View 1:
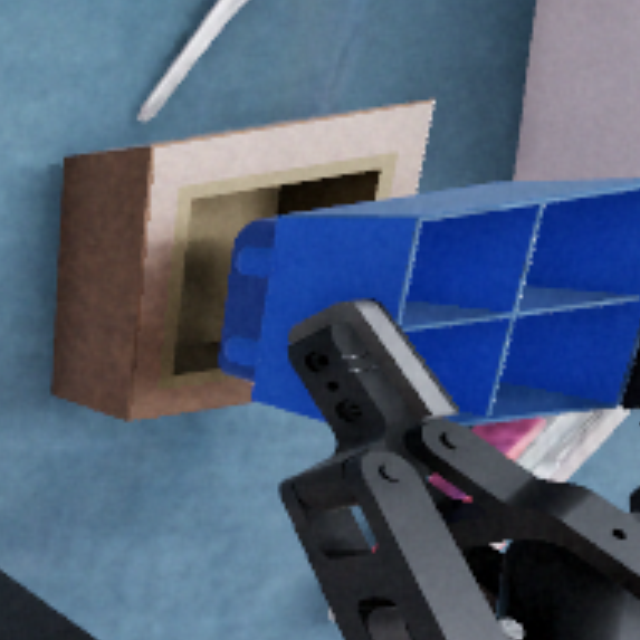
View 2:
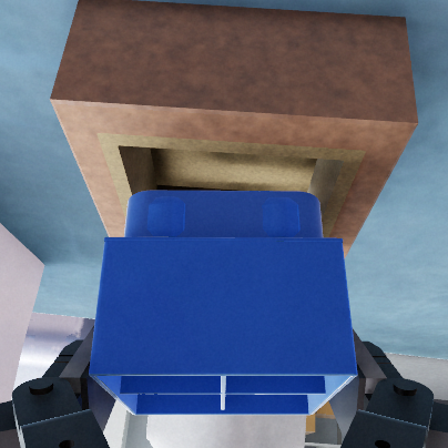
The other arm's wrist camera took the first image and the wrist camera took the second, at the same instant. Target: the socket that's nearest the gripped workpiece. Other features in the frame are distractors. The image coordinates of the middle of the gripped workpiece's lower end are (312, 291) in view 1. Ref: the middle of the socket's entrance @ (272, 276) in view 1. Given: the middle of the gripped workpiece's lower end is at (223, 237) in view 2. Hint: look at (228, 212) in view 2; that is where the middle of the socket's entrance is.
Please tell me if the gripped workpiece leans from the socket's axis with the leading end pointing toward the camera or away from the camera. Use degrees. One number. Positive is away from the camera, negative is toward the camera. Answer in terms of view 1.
3.8
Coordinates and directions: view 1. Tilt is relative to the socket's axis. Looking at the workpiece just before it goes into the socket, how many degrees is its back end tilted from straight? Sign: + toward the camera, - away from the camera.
+3.8°
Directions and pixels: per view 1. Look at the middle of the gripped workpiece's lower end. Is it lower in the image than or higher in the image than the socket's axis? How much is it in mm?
lower, 4 mm
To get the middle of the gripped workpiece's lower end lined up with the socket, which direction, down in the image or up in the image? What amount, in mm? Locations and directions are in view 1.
up, 4 mm
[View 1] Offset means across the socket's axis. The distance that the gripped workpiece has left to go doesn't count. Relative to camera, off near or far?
Far
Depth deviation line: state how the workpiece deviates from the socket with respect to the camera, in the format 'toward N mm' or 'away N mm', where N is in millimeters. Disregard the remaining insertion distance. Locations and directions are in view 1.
away 2 mm
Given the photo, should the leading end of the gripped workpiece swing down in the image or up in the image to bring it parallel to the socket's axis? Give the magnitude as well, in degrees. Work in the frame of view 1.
down, 1.3 deg
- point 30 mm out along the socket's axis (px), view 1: (371, 284)
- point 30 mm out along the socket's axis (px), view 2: (222, 289)
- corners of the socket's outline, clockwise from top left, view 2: (117, 145), (344, 160), (306, 259), (147, 248)
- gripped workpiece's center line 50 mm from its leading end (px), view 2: (223, 385)
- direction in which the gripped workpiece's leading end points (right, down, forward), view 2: [0.00, -0.91, 0.42]
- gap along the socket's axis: 13 mm
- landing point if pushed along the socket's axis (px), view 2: (226, 205)
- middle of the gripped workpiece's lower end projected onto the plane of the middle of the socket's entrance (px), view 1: (273, 287)
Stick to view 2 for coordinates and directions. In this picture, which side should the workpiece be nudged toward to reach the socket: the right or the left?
It should be nudged toward the right.
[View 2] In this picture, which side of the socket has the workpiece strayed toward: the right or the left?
It has strayed toward the left.
